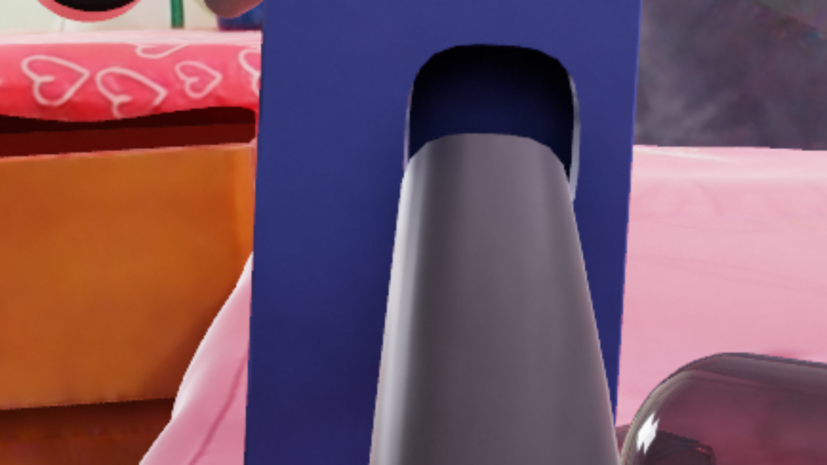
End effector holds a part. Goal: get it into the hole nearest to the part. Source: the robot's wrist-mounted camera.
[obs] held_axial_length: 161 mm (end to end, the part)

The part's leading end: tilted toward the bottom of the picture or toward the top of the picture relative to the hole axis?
up
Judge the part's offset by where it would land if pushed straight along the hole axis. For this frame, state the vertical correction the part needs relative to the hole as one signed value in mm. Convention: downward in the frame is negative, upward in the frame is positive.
+8.2 mm
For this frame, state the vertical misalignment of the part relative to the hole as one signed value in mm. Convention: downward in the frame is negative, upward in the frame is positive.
-8.2 mm
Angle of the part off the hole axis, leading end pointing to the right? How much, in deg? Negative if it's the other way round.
-1
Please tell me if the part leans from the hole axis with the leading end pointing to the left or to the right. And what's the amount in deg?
left, 1°
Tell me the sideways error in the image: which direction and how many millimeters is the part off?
Left, 1.2 mm
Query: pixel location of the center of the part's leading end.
(483, 224)
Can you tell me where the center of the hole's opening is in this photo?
(492, 146)
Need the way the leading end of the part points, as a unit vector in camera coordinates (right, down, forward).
[-0.04, -0.30, 0.95]
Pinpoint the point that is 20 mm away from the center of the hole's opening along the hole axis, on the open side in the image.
(494, 168)
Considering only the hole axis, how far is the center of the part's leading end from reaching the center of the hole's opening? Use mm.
Hard to tell when looking along the axis: about 8 to 26 mm. A side view would help.
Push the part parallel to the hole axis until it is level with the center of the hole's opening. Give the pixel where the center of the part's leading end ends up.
(483, 207)
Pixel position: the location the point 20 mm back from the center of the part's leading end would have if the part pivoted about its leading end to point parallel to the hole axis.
(484, 259)
